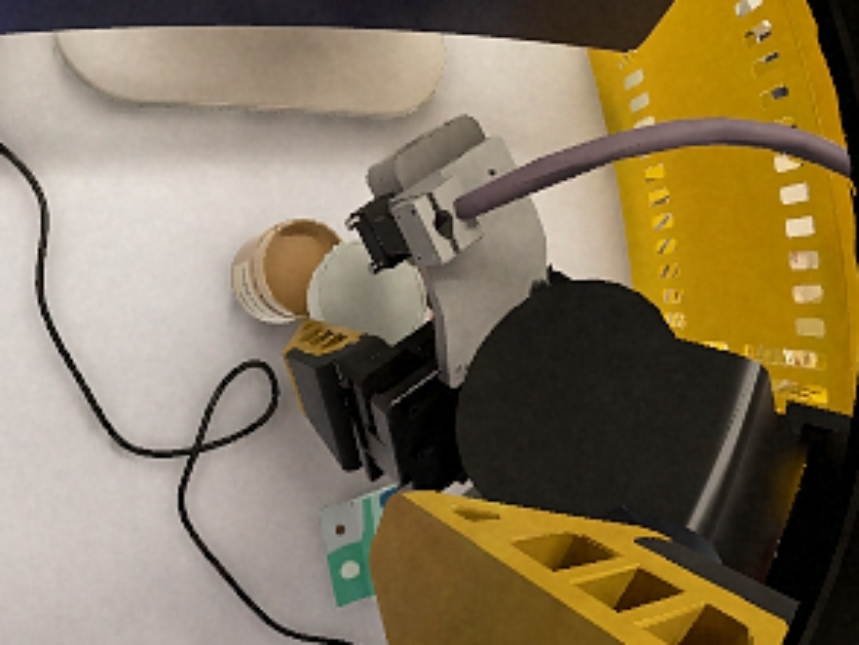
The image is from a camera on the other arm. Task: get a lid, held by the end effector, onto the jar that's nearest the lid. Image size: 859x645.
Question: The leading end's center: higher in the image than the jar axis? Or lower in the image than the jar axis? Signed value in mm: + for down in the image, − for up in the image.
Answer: 21.7
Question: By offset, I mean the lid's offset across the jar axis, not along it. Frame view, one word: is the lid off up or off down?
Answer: down
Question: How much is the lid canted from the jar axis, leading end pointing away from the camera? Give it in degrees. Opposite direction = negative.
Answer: 5
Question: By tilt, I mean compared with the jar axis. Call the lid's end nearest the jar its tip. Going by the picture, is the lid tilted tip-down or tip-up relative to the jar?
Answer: tip-down
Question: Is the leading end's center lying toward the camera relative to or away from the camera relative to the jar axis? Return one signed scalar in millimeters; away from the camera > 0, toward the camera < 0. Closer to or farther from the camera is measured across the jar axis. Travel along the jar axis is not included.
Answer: 15.5
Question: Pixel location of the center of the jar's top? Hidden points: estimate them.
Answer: (307, 267)
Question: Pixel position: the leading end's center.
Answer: (362, 302)
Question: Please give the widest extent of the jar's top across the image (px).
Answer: 100 px
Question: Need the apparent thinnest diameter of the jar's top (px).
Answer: 90 px
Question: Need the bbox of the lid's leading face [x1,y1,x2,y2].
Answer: [307, 247, 415, 360]
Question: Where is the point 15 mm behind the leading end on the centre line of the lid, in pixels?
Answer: (372, 293)
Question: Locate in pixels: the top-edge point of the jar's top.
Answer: (296, 218)
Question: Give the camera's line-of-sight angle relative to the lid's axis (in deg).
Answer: 23°
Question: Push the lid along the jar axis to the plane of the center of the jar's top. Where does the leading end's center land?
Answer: (343, 305)
